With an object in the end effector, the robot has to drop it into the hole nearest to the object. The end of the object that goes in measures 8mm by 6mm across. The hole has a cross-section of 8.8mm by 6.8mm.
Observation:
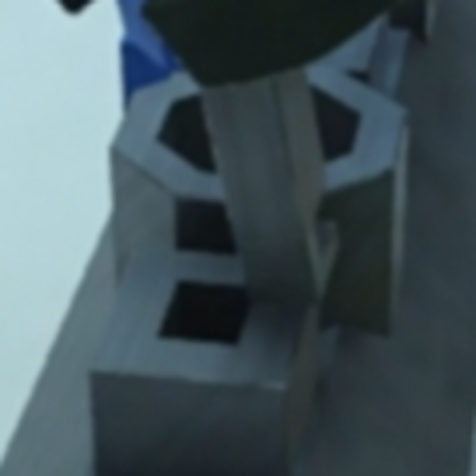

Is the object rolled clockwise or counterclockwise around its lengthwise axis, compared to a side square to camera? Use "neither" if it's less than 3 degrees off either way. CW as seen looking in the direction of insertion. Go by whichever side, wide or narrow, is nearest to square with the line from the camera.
clockwise

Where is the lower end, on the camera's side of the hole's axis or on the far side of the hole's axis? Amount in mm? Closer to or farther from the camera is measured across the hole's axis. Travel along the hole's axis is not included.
far side, 3 mm

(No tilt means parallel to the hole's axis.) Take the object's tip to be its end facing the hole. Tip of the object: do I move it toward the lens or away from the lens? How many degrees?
Toward the lens, 8°

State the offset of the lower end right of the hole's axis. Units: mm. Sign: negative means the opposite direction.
7

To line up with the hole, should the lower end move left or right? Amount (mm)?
left, 7 mm

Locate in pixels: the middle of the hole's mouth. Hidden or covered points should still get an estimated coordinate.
(206,312)

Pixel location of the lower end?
(294,274)

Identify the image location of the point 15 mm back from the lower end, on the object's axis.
(264,131)

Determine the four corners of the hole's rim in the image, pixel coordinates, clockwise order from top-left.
(176,279), (256,286), (238,346), (155,338)

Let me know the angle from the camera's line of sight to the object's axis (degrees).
49 degrees

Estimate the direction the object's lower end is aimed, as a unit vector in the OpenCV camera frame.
[0.22, 0.75, 0.62]

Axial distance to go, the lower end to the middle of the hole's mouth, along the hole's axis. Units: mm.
2 mm

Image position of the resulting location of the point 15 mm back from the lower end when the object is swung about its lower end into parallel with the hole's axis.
(295,113)

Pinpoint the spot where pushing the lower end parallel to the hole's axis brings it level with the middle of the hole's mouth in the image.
(294,291)

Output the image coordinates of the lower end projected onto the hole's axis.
(206,295)
